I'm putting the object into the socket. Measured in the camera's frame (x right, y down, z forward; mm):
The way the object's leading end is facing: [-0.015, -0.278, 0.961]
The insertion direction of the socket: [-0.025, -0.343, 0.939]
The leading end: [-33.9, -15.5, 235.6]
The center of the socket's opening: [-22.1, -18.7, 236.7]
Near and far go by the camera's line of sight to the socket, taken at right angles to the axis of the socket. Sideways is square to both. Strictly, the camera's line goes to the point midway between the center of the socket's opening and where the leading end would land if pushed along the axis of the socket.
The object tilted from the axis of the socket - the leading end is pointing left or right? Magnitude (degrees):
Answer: 2° right

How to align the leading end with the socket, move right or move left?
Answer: Right

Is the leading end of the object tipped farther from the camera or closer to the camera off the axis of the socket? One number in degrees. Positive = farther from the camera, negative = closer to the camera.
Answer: 4

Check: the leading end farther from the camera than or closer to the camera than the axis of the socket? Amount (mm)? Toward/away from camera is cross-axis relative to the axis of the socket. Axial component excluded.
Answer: 6.4 mm farther
